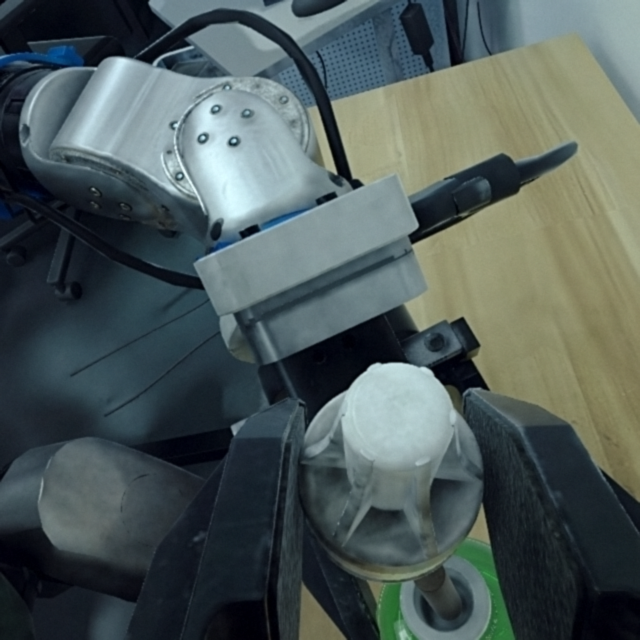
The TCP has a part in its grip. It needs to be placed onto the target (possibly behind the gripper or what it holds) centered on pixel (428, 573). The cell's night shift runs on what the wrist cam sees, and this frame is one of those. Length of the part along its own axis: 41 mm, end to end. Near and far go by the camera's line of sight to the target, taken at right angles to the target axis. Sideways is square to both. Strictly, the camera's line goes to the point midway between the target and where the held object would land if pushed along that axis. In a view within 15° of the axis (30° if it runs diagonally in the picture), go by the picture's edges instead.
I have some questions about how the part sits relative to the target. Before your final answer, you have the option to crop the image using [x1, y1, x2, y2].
[250, 370, 500, 620]
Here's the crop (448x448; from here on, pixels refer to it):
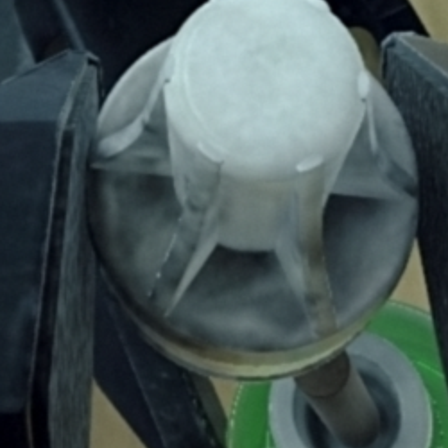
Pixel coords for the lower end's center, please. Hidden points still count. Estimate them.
[243, 218]
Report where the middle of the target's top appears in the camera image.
[319, 364]
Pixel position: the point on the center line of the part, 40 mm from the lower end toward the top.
[265, 77]
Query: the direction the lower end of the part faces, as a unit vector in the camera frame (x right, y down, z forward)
[0.07, 0.47, 0.88]
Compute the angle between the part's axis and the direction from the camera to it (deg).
12°
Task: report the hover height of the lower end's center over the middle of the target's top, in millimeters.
34.3 mm
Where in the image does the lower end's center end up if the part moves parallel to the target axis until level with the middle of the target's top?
[302, 324]
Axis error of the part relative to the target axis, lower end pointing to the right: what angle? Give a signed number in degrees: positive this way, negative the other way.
-7
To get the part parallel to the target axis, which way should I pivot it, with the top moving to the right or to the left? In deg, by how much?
Left, 7°
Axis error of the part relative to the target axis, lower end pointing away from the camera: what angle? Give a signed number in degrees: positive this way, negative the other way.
15
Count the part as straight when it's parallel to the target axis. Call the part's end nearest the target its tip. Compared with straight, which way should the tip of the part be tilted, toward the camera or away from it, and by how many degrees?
Toward the camera, 15°
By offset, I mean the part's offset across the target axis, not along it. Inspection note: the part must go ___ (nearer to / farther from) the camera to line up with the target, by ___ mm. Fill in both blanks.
Nearer to, 4.8 mm
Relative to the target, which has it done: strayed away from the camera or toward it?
away
